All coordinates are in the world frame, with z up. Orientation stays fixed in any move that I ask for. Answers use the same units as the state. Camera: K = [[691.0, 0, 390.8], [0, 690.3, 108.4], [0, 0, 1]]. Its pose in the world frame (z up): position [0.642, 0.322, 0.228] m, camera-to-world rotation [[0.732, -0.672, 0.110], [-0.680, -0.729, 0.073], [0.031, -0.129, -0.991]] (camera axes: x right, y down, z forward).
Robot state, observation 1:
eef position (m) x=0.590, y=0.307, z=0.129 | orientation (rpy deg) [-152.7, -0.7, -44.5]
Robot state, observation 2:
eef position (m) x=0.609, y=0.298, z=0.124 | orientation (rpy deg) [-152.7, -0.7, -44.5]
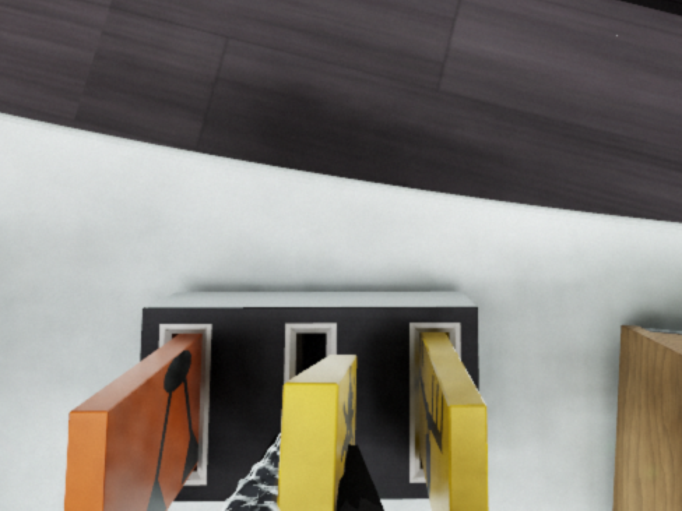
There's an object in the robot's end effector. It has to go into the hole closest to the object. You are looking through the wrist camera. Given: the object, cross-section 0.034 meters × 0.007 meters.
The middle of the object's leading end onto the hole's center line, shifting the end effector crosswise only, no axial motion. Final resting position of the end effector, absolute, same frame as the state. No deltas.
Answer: x=0.603, y=0.305, z=0.124

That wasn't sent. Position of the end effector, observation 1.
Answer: x=0.590, y=0.307, z=0.129

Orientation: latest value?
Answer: [-152.7, -0.7, -44.5]

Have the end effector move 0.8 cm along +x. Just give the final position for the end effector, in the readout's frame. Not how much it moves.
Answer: x=0.617, y=0.298, z=0.124
